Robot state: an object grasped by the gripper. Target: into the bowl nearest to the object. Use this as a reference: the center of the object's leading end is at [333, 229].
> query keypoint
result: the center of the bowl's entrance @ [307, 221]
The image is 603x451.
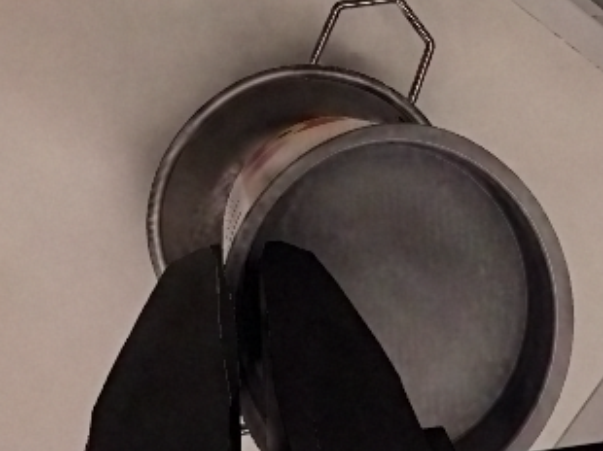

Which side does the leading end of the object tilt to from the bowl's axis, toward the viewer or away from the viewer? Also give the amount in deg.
away, 10 degrees

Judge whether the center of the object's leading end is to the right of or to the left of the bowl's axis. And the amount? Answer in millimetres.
right, 6.9 mm

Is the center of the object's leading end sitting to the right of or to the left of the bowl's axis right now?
right

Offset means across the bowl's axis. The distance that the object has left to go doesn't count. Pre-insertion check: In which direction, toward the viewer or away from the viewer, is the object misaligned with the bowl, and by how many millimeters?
Toward the viewer, 1.5 mm

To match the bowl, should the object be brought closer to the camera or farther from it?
Farther

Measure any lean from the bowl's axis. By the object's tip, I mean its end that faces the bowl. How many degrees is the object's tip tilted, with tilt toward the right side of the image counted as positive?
-6°

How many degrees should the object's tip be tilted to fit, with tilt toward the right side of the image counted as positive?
6°
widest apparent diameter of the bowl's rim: 291 px
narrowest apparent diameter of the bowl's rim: 276 px
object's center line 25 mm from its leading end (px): [357, 256]
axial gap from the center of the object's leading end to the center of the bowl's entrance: 13.3 mm
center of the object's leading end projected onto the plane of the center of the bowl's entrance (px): [326, 209]
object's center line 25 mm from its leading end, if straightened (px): [352, 277]
